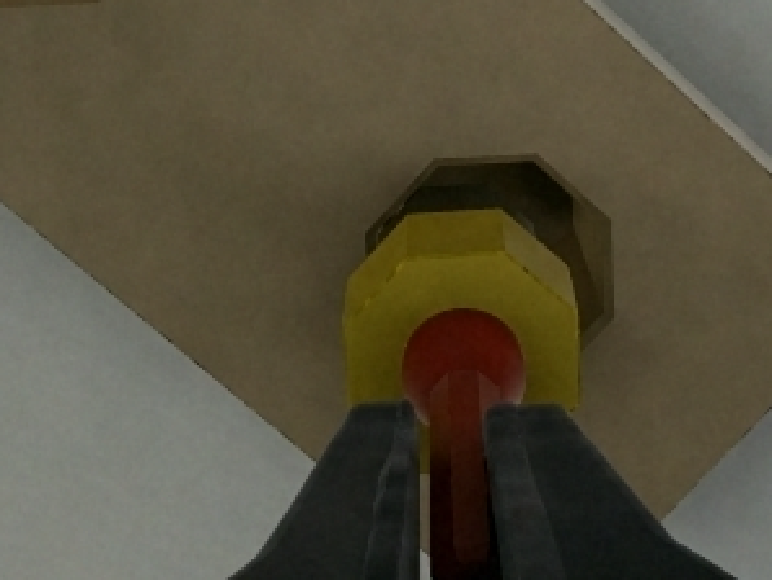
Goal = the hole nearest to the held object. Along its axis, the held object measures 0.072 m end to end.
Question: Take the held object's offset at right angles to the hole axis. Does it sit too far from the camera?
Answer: No.
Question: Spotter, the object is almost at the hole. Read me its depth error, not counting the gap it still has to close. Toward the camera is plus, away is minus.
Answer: +3 mm
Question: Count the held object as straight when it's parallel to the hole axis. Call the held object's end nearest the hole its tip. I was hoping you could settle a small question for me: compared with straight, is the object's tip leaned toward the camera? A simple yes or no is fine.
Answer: Yes
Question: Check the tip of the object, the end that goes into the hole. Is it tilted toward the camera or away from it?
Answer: Toward the camera
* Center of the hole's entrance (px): (491, 275)
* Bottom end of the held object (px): (457, 257)
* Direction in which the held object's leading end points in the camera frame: [-0.05, -0.28, 0.96]
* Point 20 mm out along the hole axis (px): (500, 332)
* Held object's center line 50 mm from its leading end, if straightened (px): (476, 424)
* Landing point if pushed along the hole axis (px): (456, 252)
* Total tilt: 4 deg
